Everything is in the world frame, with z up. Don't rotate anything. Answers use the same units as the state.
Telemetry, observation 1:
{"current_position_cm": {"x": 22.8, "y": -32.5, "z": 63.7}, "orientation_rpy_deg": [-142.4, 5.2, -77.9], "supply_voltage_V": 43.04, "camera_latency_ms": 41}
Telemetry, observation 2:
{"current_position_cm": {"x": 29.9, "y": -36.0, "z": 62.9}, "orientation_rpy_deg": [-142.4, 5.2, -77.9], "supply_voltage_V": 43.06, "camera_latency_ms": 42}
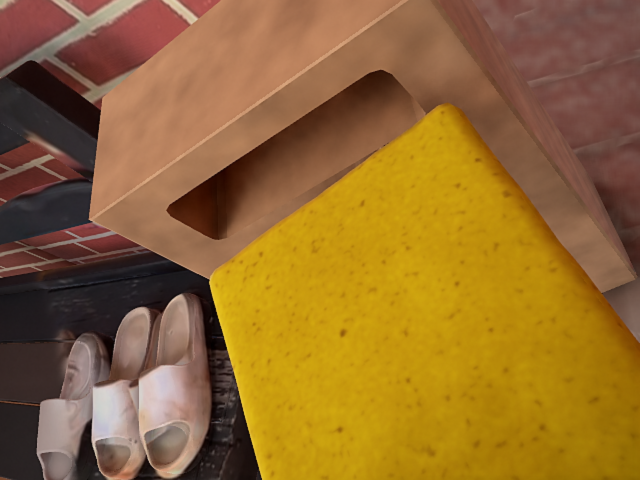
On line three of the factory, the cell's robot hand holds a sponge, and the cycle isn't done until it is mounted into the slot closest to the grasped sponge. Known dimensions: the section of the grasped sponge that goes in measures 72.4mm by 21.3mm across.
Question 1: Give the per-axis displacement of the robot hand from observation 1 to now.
{"x": 7.1, "y": -3.5, "z": -0.8}
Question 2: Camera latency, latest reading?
42 ms
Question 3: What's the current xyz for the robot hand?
{"x": 29.9, "y": -36.0, "z": 62.9}
